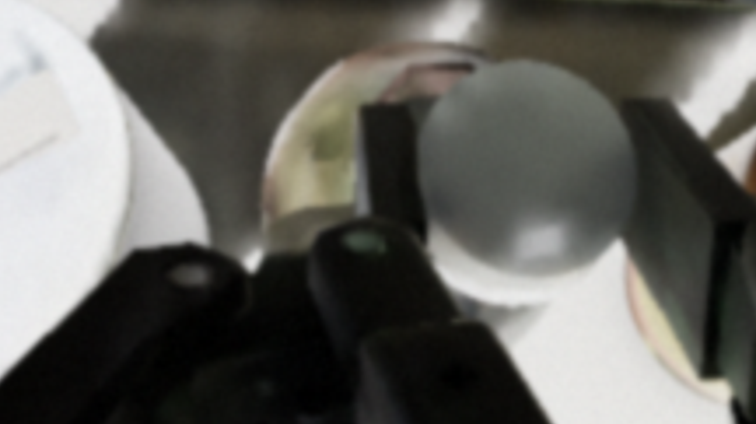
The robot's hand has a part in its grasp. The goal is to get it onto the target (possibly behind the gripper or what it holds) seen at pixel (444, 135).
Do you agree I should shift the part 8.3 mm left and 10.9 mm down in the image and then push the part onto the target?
Not yet. That move goes the wrong way. Swing the part's upper end 3° left and 4° down in the image, pivoting on its leading end. Shift the part 8.3 mm left and 10.9 mm up in the image. Then slide it straight on.
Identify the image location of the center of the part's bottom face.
x=506, y=198
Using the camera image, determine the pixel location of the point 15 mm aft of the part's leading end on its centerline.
x=524, y=173
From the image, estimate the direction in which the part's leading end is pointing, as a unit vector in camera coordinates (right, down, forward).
[-0.02, 0.43, 0.90]
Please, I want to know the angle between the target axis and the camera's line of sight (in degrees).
12
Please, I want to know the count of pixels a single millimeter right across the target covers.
6.3
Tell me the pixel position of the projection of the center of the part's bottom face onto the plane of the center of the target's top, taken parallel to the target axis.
x=500, y=205
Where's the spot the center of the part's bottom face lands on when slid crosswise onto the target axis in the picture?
x=447, y=125
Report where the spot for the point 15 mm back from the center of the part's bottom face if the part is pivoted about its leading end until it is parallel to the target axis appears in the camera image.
x=520, y=181
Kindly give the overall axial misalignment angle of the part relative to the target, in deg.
5
